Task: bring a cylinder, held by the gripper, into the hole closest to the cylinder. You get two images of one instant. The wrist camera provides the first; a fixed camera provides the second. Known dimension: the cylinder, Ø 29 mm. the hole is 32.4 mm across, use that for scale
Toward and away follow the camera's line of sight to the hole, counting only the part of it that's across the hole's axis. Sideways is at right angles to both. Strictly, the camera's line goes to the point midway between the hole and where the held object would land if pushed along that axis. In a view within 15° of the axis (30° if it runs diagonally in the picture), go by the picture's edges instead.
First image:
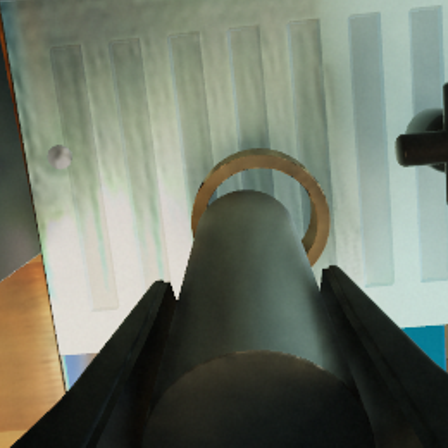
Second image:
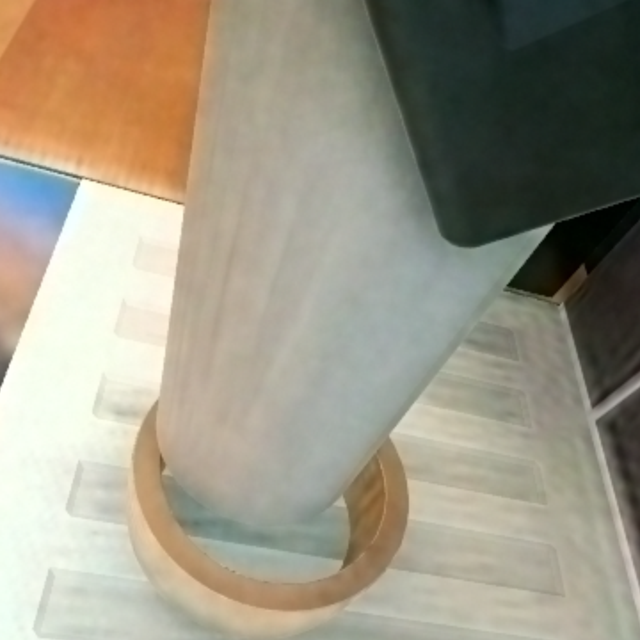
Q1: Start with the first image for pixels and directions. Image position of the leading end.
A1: (246, 238)
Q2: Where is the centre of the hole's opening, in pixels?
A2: (260, 223)
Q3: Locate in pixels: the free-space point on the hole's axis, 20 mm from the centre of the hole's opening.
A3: (262, 245)
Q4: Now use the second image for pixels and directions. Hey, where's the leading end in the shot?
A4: (259, 432)
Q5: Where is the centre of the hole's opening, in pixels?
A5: (278, 471)
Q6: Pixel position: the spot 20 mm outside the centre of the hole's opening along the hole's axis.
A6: (324, 386)
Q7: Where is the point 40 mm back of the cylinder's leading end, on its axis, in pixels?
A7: (365, 182)
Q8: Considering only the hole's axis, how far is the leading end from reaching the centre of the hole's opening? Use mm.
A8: 1.9 mm
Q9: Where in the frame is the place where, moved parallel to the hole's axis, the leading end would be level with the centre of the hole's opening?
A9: (256, 439)
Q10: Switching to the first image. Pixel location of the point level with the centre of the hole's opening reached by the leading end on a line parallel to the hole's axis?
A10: (246, 236)
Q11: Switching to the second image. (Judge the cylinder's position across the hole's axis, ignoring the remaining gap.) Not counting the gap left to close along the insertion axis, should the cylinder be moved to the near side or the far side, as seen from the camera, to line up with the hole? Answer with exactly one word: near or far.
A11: near
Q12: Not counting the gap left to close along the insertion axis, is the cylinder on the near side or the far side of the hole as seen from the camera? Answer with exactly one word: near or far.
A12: far
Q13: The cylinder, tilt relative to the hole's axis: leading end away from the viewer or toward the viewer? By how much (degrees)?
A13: away, 0.9°
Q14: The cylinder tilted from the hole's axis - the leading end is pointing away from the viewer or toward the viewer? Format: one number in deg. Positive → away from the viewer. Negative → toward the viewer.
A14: 0.9
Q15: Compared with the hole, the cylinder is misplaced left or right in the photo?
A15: Left
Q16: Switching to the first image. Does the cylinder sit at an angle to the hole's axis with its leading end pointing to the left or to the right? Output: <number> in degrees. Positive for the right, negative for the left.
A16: -0.7
